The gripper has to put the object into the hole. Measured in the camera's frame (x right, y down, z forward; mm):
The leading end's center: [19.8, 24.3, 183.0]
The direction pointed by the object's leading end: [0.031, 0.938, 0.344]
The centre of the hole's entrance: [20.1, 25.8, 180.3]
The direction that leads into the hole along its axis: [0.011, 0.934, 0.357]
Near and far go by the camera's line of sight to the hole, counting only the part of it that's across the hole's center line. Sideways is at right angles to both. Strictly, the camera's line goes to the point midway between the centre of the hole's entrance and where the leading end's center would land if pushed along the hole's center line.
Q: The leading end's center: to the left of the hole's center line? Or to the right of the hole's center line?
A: left
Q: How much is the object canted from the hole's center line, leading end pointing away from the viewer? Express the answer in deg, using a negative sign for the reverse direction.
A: -1
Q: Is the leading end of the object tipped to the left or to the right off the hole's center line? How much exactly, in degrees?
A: right, 1°
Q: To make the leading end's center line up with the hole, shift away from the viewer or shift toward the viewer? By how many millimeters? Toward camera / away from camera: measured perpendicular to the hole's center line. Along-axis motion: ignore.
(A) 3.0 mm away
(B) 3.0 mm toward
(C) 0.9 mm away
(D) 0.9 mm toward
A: B
